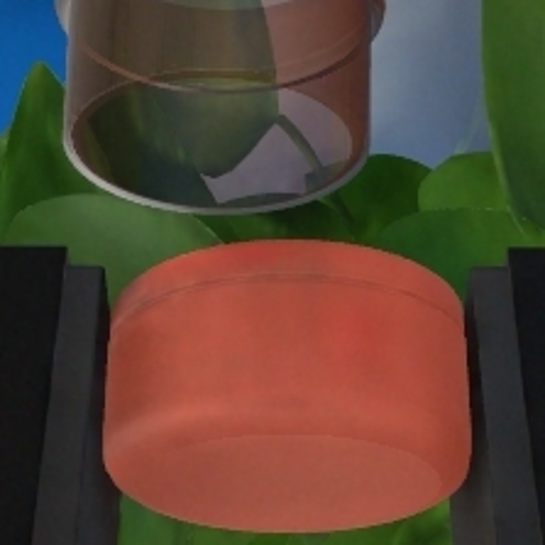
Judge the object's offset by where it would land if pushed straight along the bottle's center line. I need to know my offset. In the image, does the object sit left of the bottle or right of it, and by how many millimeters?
Right of it, 6 mm

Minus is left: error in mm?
6 mm

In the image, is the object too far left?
No

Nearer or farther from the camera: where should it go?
nearer
